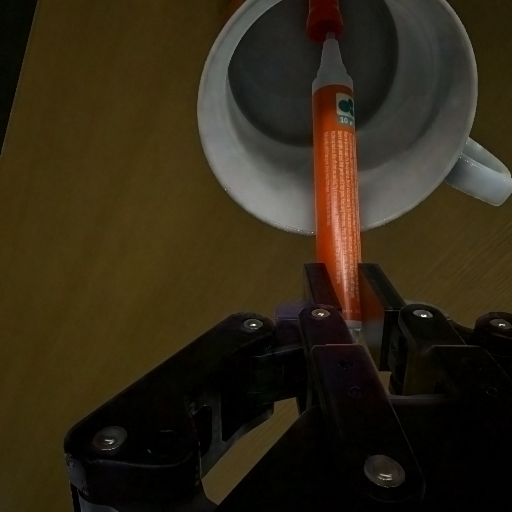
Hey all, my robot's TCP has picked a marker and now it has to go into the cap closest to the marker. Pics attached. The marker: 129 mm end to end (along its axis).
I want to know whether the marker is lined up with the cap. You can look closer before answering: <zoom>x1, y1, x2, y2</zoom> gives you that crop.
<zoom>280, 0, 390, 110</zoom>
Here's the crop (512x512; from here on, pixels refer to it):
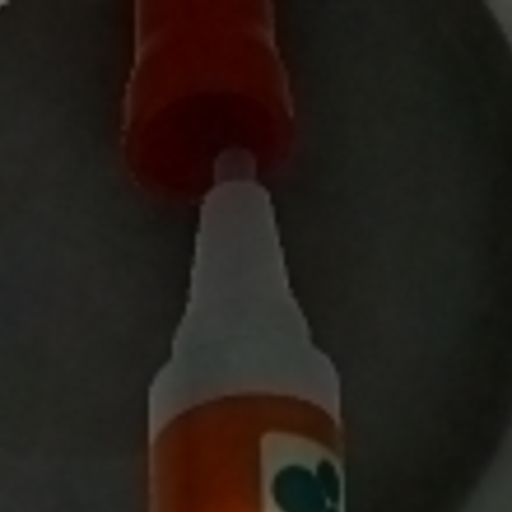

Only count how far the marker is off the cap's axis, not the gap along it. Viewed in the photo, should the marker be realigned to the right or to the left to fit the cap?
Left

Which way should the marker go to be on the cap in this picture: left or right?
left

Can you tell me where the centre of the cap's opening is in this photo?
(207, 144)

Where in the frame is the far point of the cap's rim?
(210, 192)

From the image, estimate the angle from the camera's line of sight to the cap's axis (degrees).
50

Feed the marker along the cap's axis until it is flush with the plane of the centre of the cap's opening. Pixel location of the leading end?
(233, 154)

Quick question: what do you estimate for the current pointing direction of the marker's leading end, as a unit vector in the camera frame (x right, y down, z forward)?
[0.01, -0.97, 0.25]

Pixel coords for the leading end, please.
(233, 155)

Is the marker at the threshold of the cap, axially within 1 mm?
yes

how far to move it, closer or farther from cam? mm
closer, 2 mm

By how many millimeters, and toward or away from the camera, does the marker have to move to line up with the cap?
2 mm toward the camera.

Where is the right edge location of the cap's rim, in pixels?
(279, 135)
